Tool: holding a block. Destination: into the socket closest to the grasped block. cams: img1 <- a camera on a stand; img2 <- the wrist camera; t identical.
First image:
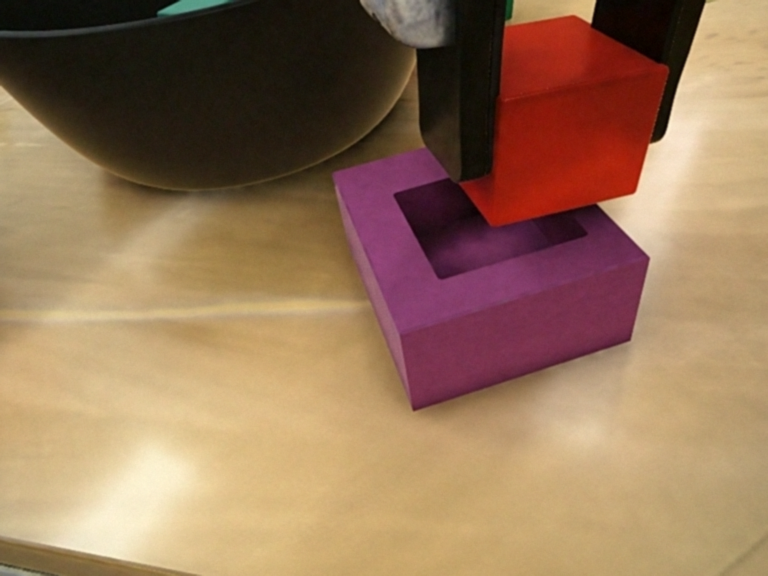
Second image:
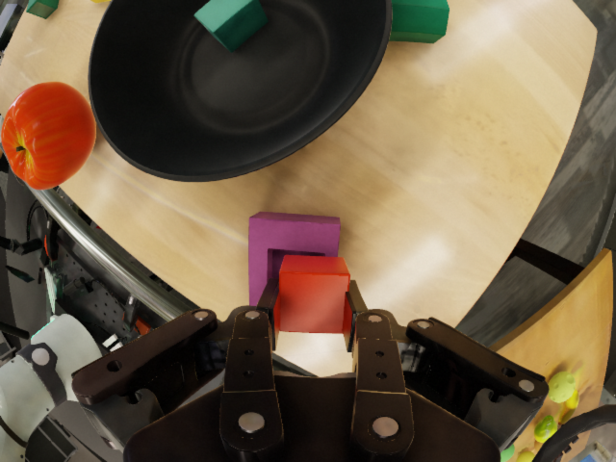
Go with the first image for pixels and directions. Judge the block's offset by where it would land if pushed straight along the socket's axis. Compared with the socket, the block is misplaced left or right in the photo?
Right
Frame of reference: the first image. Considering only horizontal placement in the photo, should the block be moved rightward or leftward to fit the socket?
It should be moved leftward.
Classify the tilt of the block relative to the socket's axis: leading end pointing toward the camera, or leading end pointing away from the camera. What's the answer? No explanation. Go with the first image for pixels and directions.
Toward
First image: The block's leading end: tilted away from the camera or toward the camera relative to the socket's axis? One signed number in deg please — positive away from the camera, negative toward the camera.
-3
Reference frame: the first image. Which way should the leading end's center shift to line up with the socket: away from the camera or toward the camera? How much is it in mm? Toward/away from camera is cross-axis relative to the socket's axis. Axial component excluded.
5 mm toward
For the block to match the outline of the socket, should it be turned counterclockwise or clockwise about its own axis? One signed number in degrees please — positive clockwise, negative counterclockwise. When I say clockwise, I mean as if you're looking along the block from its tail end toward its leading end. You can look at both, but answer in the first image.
1
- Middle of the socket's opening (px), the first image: (483, 212)
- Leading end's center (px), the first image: (528, 172)
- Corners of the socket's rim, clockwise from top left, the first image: (392, 193), (519, 157), (590, 235), (439, 280)
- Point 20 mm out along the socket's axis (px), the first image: (481, 134)
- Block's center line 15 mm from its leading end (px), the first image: (536, 108)
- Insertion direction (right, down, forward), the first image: [0.14, 0.71, 0.69]
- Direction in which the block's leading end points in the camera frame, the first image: [0.06, 0.74, 0.67]
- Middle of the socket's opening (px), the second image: (294, 277)
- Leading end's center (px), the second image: (312, 283)
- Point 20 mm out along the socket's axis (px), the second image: (289, 292)
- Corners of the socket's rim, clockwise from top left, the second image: (267, 248), (325, 253), (320, 305), (266, 299)
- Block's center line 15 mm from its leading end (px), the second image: (313, 294)
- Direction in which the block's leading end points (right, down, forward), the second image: [0.01, -0.21, 0.98]
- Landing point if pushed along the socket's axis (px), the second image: (313, 278)
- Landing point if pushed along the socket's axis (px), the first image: (527, 197)
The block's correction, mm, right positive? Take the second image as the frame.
-11 mm
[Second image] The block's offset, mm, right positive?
11 mm
